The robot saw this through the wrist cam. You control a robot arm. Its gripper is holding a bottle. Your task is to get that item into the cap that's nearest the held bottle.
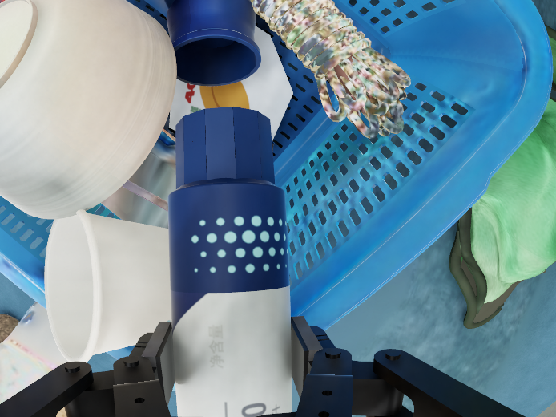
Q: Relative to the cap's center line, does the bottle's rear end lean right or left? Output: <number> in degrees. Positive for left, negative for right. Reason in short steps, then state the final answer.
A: Leading end at (223, 126)
50 mm back along its center line: (228, 240)
If it were straight, that would be at (228, 240)
The difference has a component of 0.7 px left
At about 2.44 px/mm, that's 0.7 / 2.44 = 0.3 mm
Its rear end leans asin(0.3 / 50) = 0° that way
So: 0
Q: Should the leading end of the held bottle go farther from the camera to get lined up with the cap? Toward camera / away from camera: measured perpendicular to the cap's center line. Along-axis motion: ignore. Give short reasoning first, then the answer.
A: Leading end at (223, 126), cap at (212, 63)
Gap along the axis ≈ 37.5 mm
Pushed straight in, it lands at (220, 55)
Its miss has a component of 7.9 px closer to the camera
Scale that way ≈ 1.1 px/mm
Offset = 7.9 / 1.1 = 7.2 mm
So: Yes
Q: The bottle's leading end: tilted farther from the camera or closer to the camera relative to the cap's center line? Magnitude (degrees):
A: Closer, 1°
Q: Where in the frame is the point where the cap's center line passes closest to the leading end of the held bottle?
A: (215, 132)
